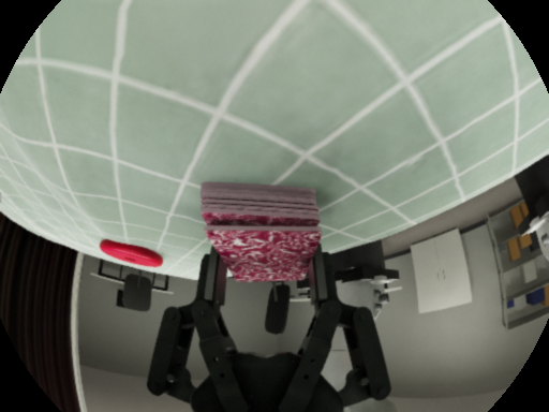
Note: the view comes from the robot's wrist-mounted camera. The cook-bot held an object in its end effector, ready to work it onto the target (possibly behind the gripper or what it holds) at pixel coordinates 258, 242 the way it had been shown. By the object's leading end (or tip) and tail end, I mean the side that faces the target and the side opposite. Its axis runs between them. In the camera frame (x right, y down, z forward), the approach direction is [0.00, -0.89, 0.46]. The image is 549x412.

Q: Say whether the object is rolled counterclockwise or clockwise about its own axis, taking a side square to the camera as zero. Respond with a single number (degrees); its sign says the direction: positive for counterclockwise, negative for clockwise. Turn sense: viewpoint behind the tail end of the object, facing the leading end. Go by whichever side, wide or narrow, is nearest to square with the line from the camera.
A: +4.0
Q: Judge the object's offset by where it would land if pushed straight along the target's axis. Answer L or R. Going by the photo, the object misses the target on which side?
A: R
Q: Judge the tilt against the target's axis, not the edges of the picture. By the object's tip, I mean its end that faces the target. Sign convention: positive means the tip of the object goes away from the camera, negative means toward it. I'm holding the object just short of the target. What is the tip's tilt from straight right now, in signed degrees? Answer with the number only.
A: 8.9
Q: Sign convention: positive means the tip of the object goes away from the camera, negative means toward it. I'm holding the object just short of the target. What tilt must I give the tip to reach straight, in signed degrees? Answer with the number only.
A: -8.9
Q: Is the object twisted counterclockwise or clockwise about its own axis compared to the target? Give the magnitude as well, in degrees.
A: Counterclockwise, 7.2°
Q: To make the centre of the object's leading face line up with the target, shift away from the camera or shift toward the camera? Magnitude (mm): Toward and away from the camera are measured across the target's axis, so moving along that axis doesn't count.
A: Can't tell exactly from this view: somewhere between 9.0 mm toward and 1.0 mm away. I'd look again from closer, or from another side.
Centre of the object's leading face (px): [266, 258]
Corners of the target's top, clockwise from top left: [198, 211], [323, 216], [291, 258], [223, 255]
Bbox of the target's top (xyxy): [198, 211, 323, 258]
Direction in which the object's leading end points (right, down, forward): [0.00, -0.81, 0.59]
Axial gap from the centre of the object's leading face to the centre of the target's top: 9.8 mm
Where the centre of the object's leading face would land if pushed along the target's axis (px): [266, 244]
